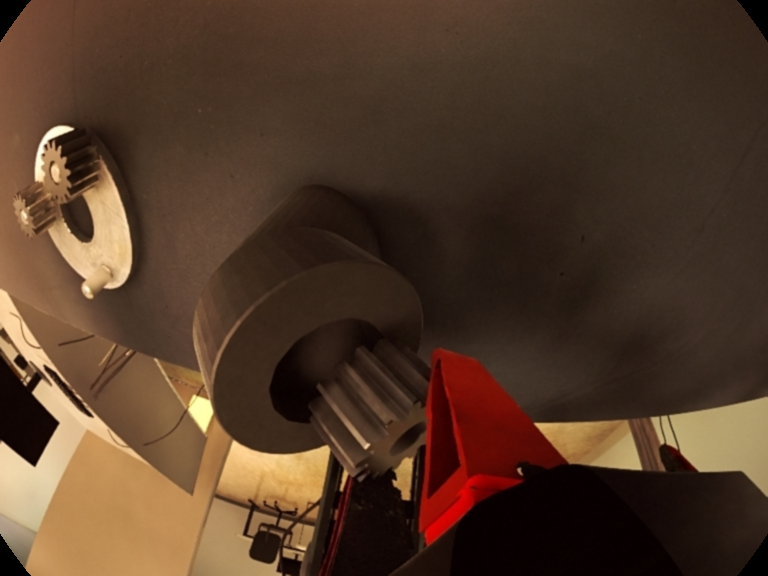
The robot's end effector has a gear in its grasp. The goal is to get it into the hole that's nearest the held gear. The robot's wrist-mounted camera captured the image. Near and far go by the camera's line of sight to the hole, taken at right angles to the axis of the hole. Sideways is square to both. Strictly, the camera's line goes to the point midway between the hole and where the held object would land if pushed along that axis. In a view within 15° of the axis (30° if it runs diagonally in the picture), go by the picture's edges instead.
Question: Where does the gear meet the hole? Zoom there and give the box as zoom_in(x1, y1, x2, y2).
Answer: zoom_in(230, 190, 530, 490)
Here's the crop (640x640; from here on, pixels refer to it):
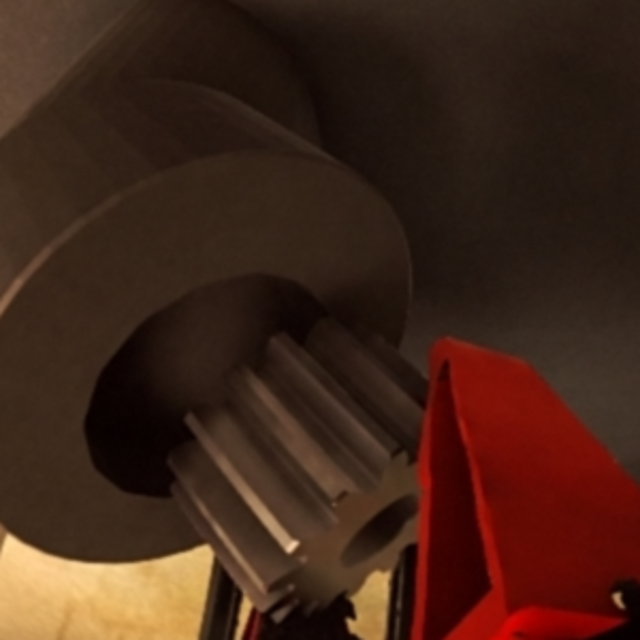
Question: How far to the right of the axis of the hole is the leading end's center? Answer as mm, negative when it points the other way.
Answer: 5.0
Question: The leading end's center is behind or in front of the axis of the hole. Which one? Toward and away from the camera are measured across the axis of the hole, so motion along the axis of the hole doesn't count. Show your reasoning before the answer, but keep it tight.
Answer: Leading end at (280, 421), hole at (218, 396)
Gap along the axis ≈ 3.0 mm
Pushed straight in, it lands at (270, 409)
Its miss has a component of 43.4 px away from the viewer
Scale that way ≈ 3.78 px/mm
Offset = 43.4 / 3.78 = 11.5 mm
So: behind
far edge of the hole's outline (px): (270, 453)
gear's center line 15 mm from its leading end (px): (338, 484)
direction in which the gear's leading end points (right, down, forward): [-0.61, -0.48, 0.63]
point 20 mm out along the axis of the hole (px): (293, 486)
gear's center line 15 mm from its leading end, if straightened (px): (337, 481)
